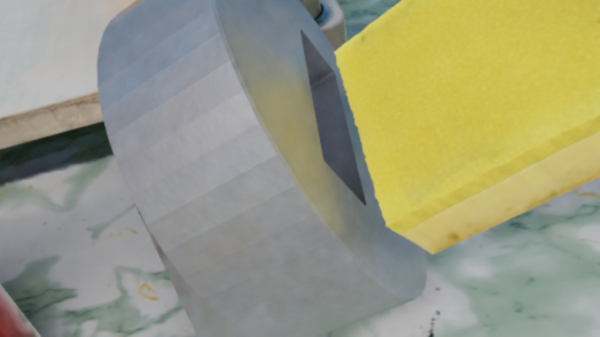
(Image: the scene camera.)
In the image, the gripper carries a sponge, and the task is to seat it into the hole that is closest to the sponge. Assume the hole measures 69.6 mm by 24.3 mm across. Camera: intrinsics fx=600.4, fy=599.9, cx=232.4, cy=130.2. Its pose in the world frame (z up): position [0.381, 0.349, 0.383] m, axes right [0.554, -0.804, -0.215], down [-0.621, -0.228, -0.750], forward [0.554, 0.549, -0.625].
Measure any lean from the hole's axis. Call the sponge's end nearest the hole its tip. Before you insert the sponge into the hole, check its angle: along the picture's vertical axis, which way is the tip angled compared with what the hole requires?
Down
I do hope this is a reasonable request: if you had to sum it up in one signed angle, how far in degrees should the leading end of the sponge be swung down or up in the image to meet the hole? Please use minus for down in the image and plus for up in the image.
+4°
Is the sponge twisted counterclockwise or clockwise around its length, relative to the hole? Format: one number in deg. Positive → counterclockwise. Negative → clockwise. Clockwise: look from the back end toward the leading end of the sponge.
7
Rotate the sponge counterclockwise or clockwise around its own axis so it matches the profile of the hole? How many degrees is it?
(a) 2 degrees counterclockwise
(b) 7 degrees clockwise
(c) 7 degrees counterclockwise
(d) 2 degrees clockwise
b
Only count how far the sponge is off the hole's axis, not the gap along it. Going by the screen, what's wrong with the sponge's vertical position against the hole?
It's low
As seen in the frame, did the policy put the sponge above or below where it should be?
Below
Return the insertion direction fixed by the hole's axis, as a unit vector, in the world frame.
[-0.52, 0.75, -0.42]
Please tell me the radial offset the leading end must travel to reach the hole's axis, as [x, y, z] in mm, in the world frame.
[18.2, 13.8, 2.1]
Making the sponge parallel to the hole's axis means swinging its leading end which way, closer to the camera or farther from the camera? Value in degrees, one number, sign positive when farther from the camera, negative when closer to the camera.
-6
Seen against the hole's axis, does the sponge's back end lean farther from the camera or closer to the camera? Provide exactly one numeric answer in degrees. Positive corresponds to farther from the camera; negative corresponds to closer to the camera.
-6
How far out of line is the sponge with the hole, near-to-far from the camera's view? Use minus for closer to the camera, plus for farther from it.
-16 mm
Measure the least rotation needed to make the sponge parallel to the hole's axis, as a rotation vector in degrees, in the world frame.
[5, 5, 2]
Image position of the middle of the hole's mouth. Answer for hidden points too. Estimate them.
(329, 108)
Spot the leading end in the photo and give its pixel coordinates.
(375, 144)
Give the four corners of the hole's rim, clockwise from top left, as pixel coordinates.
(299, 27), (334, 72), (367, 208), (323, 159)
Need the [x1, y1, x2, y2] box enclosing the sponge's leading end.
[332, 51, 428, 258]
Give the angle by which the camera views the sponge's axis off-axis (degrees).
73 degrees
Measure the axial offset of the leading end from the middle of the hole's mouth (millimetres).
11 mm
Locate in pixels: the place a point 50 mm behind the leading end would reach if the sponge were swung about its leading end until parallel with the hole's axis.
(549, 55)
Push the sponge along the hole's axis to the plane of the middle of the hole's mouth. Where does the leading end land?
(343, 160)
